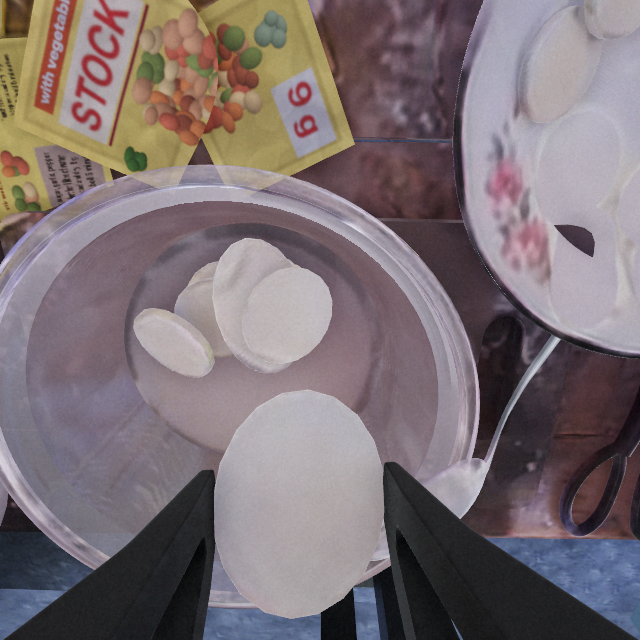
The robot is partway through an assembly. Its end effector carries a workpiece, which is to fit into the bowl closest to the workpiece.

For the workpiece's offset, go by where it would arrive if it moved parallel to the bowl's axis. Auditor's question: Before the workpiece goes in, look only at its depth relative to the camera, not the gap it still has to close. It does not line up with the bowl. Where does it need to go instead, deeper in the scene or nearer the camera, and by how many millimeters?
Deeper in the scene, 16.1 mm

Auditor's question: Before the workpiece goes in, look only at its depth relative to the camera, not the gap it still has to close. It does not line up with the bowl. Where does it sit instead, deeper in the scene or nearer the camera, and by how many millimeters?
Nearer the camera, 16.1 mm

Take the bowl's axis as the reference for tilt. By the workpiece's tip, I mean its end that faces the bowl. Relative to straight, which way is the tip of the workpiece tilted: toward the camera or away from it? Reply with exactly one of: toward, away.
away

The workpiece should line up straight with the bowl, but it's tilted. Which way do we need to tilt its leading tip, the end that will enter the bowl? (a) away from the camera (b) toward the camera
b

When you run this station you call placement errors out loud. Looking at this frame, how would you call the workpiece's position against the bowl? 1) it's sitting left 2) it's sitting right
2

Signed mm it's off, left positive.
-24.9 mm
